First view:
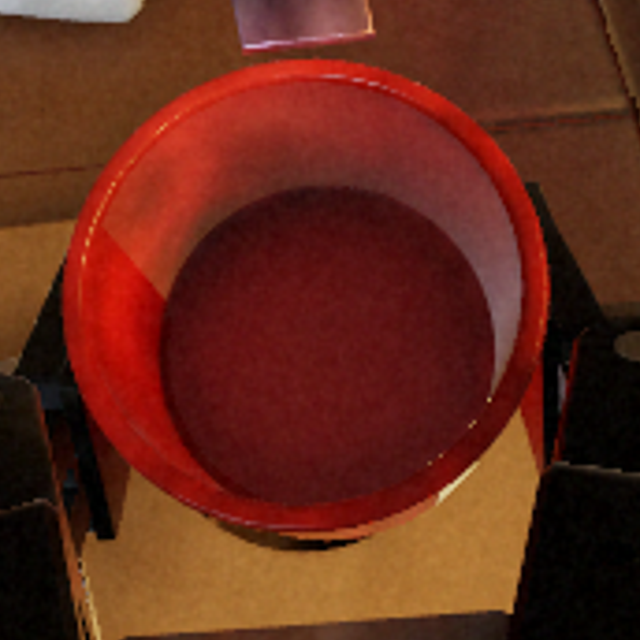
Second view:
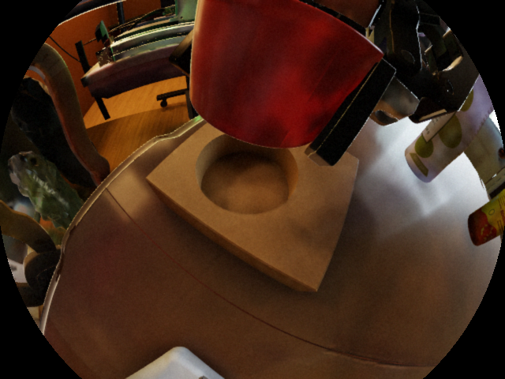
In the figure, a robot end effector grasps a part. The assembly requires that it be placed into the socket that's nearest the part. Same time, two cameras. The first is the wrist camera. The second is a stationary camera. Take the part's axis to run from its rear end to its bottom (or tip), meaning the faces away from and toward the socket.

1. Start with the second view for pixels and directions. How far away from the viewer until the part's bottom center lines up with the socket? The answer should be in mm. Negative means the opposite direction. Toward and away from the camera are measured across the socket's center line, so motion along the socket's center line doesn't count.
-3.4
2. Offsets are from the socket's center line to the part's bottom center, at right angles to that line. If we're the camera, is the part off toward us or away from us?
away from us
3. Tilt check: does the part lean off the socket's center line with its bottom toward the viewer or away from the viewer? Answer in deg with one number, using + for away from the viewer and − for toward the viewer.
2
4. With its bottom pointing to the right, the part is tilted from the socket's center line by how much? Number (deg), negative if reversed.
-10
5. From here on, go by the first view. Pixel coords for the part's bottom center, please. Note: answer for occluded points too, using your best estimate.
(324, 347)
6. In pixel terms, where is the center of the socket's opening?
(300, 388)
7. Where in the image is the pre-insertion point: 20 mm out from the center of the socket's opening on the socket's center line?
(309, 355)
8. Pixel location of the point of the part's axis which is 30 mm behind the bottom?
(303, 287)
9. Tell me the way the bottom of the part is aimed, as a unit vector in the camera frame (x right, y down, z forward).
[0.12, 0.39, 0.91]
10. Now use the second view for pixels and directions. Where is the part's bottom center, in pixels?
(259, 97)
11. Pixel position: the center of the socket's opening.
(247, 165)
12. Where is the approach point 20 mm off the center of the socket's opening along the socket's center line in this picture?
(251, 135)
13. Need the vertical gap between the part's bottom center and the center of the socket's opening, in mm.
36.3 mm
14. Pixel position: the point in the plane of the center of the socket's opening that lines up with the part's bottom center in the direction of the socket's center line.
(251, 160)
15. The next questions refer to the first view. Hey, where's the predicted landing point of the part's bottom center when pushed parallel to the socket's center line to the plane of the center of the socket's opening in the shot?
(305, 409)
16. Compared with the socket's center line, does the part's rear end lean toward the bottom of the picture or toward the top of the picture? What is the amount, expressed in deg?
Down, 4°
